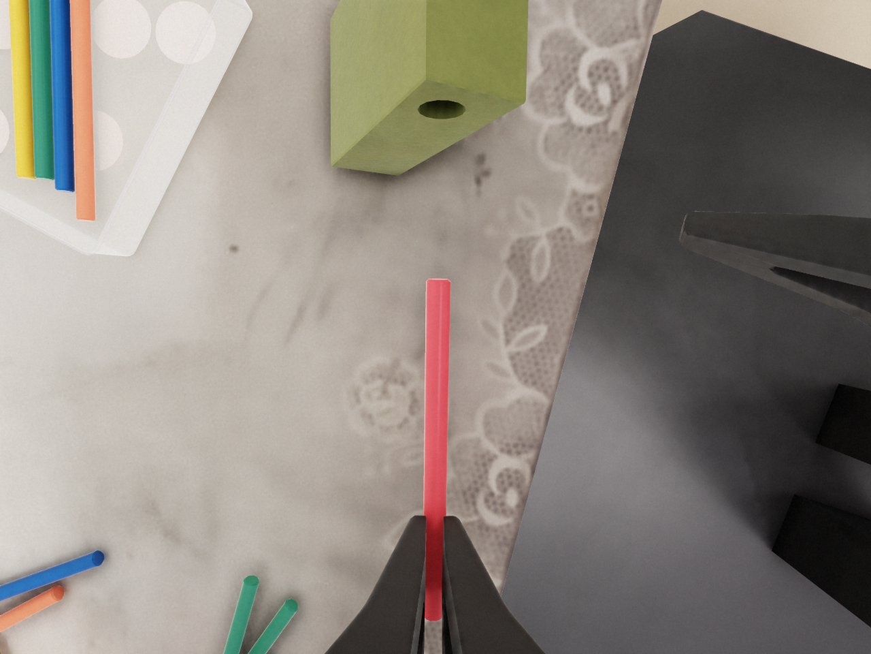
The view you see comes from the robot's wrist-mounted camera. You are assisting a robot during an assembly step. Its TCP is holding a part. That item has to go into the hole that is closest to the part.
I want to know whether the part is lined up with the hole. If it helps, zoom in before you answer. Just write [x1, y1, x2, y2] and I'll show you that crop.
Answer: [170, 40, 640, 510]
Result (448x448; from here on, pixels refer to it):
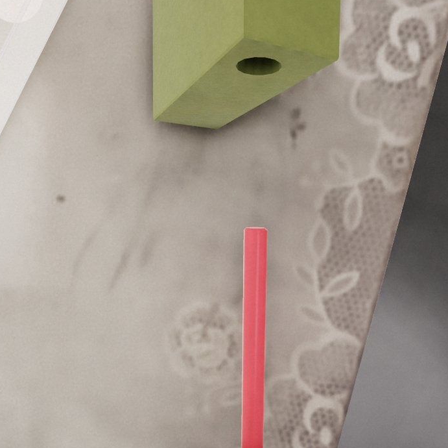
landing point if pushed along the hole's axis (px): (257, 60)
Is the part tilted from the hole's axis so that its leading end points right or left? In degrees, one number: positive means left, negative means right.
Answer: -0.2
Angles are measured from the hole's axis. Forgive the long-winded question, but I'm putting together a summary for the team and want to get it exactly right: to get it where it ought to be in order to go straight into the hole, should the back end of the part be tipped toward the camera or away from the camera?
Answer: Toward
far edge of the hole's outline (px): (258, 75)
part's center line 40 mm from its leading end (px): (252, 408)
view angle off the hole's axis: 69.1 degrees
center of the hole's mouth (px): (258, 66)
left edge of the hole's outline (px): (235, 66)
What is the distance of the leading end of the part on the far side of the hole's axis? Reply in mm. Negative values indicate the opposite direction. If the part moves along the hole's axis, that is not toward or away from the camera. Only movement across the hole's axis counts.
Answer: -3.4
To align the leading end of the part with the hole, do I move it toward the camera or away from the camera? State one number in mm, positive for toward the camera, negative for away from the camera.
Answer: -3.4
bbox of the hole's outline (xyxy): [236, 57, 281, 75]
